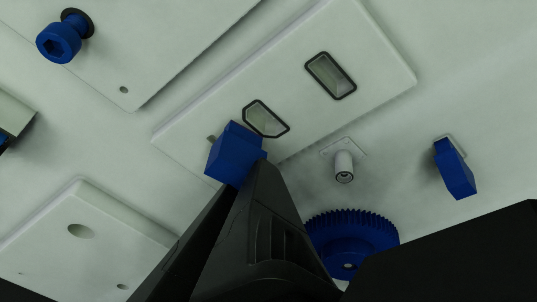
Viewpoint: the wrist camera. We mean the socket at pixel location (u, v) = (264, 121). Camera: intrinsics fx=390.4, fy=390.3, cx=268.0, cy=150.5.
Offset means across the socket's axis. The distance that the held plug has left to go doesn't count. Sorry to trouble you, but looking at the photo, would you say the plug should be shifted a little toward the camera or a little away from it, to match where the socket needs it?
toward
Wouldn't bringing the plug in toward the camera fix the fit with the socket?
Yes
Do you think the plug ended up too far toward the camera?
No
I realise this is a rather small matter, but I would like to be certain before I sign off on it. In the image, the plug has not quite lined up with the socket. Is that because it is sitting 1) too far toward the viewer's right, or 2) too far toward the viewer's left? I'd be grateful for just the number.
2
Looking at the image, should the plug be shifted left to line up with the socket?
No
